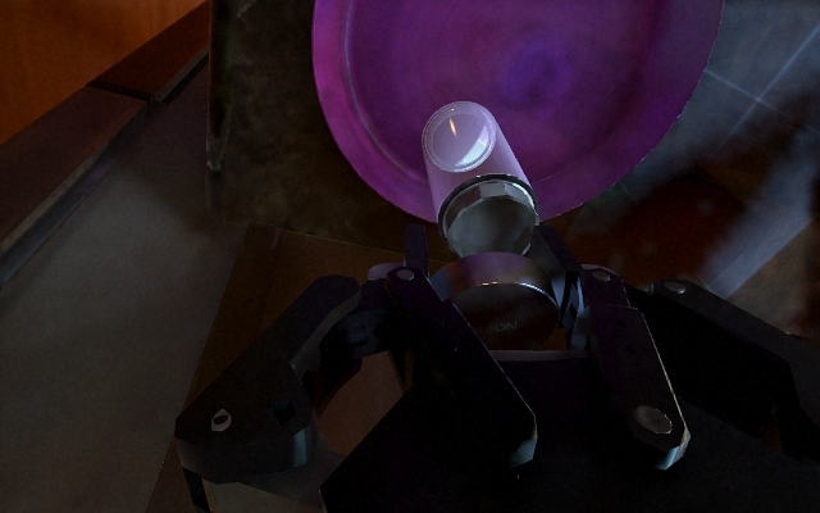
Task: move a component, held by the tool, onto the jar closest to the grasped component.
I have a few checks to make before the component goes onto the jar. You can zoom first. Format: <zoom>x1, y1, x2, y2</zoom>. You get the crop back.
<zoom>340, 130, 580, 370</zoom>
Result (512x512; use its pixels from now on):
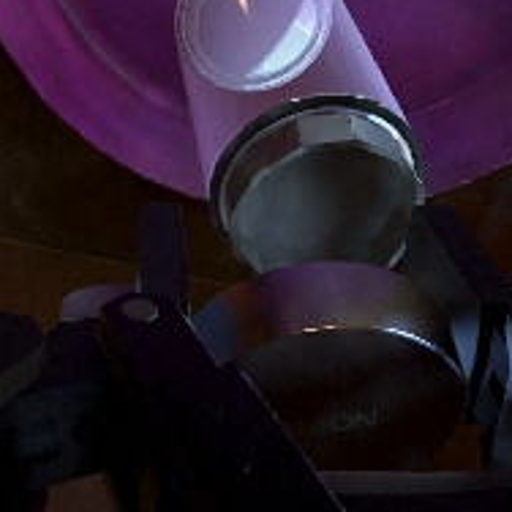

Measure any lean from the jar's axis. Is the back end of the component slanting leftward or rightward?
It slants leftward.

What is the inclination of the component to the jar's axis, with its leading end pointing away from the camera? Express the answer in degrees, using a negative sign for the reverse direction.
-4

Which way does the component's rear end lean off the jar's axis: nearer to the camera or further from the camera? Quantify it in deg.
4° further

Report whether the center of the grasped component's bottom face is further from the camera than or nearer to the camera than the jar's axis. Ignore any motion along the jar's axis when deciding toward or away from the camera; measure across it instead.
nearer

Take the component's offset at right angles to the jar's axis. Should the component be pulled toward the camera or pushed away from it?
pushed
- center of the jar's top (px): [328, 223]
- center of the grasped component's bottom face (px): [310, 357]
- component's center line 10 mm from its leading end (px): [319, 408]
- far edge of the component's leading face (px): [337, 431]
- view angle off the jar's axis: 40°
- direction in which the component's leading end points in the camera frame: [-0.02, -0.71, 0.70]
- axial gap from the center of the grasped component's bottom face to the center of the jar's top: 36.0 mm
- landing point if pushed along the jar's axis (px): [272, 219]
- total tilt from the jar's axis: 6°
